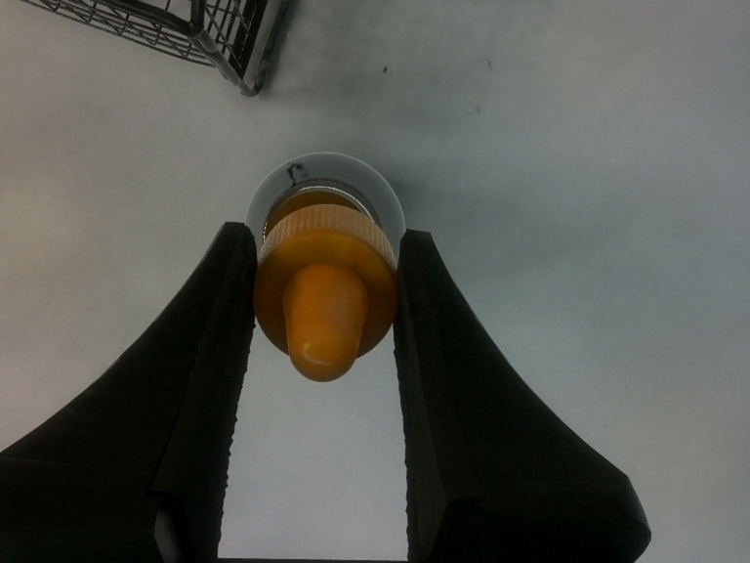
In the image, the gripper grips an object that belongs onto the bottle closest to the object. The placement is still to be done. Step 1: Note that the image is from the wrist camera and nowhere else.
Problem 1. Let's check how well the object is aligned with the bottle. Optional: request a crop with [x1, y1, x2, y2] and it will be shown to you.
[160, 180, 470, 490]
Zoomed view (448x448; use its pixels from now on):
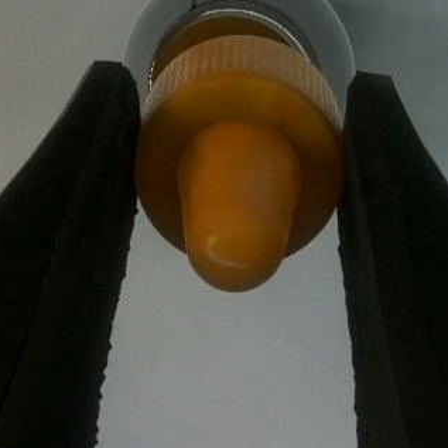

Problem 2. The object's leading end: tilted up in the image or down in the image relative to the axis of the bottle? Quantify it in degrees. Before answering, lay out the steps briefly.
Leading end at (242, 130)
30 mm back along its center line: (237, 206)
If it were straight, that would be at (237, 152)
The difference has a component of 55.2 px down in the image
At about 7.72 px/mm, that's 55.2 / 7.72 = 7.2 mm
Its back end leans asin(7.2 / 30) = 14° that way, so its leading end points up in the image
Answer: Up, 14°

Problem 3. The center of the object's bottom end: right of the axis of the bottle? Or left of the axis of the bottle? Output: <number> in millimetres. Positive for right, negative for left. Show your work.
Leading end at (242, 130), bottle at (230, 92)
Gap along the axis ≈ 6.0 mm
Pushed straight on, it lands at (242, 127)
Its miss has a component of 12.0 px right
Scale that way ≈ 6.04 px/mm
Offset = 12.0 / 6.04 = 2.0 mm
Answer: +2.0

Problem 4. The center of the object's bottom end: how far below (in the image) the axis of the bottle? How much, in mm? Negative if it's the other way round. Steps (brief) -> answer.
Leading end at (242, 130), bottle at (230, 92)
Gap along the axis ≈ 6.0 mm
Pushed straight on, it lands at (242, 127)
Its miss has a component of 34.5 px down in the image
Scale that way ≈ 6.02 px/mm
Offset = 34.5 / 6.02 = 5.7 mm
Answer: +5.7
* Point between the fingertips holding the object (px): (243, 114)
